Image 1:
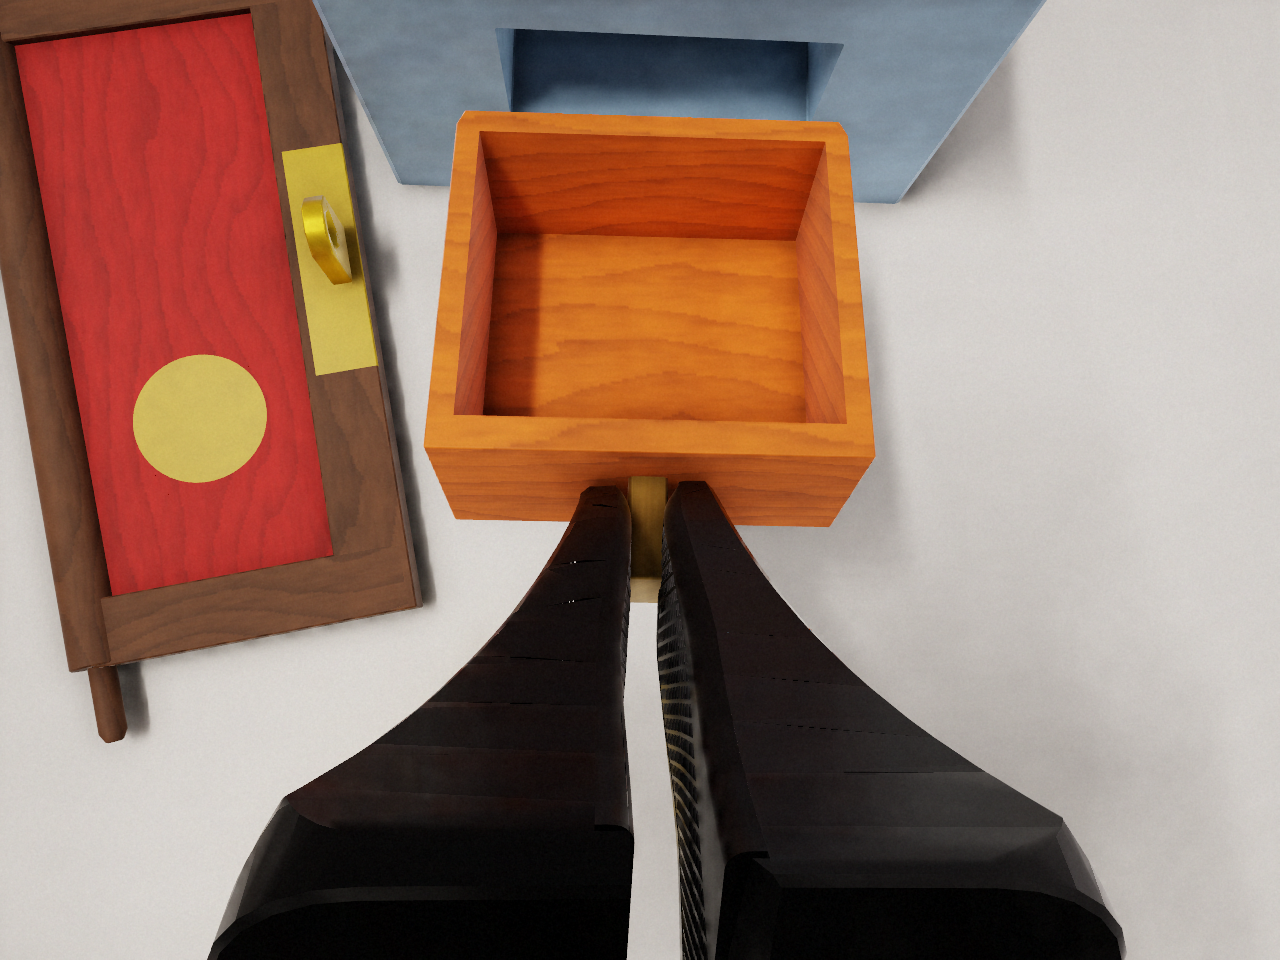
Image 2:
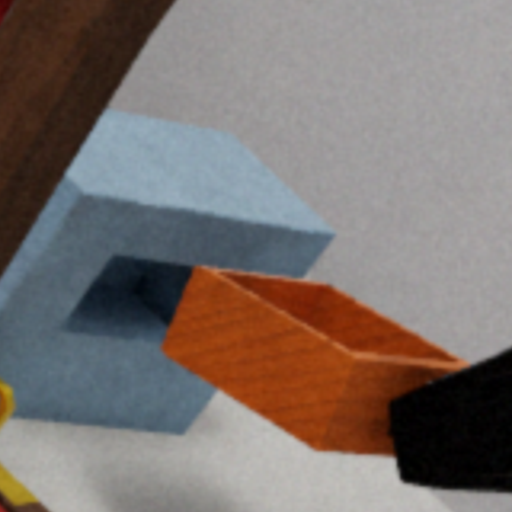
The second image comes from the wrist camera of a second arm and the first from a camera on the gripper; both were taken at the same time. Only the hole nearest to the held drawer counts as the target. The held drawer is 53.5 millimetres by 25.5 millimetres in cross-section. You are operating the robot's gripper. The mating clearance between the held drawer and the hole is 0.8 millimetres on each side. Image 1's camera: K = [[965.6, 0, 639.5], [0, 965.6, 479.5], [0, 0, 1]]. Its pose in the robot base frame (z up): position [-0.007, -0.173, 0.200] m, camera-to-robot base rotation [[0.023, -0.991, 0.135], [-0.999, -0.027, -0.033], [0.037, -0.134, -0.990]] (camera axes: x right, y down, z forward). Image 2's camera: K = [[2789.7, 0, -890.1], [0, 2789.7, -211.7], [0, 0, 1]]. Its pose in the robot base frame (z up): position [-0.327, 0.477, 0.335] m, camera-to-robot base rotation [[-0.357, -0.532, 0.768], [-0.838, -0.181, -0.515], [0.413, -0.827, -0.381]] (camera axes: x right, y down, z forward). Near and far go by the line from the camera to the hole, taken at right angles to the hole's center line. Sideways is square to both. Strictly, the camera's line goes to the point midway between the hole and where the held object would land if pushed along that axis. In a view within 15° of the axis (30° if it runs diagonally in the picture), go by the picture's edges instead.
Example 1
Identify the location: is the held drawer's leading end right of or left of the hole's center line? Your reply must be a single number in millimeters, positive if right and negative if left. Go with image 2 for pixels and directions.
14.7
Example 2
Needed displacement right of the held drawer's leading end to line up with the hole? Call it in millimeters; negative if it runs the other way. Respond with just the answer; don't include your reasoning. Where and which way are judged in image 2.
-14.7
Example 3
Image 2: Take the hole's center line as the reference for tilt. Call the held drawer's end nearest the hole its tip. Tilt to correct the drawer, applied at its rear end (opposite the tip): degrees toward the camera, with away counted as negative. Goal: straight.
-6°
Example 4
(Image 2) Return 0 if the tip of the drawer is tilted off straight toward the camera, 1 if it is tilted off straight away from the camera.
1
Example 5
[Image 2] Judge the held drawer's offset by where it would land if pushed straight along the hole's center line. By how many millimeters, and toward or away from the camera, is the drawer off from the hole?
9.5 mm toward the camera.
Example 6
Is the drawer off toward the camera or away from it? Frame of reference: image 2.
toward
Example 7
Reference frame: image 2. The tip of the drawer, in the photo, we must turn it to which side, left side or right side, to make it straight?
right
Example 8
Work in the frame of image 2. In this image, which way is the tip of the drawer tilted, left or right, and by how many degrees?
Left, 13 degrees
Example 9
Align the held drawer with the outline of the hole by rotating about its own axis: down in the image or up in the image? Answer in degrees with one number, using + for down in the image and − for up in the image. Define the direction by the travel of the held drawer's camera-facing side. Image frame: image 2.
-1
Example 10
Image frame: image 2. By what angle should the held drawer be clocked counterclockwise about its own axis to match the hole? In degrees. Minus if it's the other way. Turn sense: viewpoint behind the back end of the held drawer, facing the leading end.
-1
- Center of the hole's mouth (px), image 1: (665, 82)
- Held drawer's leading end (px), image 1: (649, 172)
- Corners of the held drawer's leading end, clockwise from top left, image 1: (461, 106), (843, 118), (808, 228), (482, 219)
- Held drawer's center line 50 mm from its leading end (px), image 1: (646, 483)
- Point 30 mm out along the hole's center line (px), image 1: (661, 250)
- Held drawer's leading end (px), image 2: (240, 314)
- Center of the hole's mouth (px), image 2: (151, 302)
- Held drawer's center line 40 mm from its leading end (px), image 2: (365, 389)
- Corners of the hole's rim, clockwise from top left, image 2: (113, 254), (242, 274), (187, 347), (58, 330)
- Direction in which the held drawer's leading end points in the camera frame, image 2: [-0.45, -0.31, 0.84]
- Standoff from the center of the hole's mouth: 24.6 mm
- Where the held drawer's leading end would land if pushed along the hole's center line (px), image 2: (179, 252)
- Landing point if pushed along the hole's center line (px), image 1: (653, 20)
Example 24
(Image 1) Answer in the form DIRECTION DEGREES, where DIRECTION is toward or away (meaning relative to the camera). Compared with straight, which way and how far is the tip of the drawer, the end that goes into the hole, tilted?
away 14
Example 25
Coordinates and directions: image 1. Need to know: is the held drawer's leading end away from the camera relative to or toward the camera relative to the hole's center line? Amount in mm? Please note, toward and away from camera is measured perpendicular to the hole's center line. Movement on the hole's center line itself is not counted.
Toward, 17.4 mm
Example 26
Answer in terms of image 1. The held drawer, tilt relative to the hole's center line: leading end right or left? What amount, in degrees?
Left, 1°
